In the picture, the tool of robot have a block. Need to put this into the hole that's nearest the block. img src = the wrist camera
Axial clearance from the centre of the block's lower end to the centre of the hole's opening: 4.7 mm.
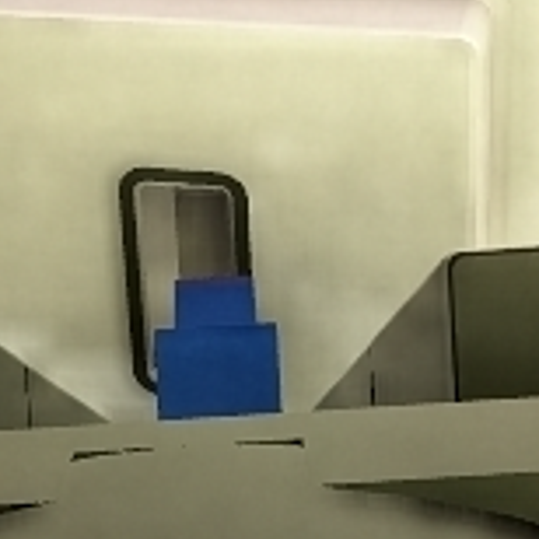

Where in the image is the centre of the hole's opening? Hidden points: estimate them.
[188, 287]
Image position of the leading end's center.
[219, 367]
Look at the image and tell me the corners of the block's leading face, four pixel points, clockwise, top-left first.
[173, 279], [253, 275], [262, 451], [186, 456]
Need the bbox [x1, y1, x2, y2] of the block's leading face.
[173, 275, 262, 456]
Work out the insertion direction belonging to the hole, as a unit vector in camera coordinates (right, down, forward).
[0.20, -0.48, 0.85]
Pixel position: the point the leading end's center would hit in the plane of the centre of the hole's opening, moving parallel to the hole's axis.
[230, 337]
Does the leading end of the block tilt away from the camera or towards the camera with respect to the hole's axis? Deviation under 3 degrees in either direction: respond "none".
Away
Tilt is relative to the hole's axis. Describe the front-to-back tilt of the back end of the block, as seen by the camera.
Leaning toward the camera
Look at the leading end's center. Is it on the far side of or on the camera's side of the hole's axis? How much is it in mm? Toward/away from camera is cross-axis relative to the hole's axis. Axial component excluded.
3.2 mm to the far side
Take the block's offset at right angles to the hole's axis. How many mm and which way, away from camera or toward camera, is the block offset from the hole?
3.2 mm away from the camera.
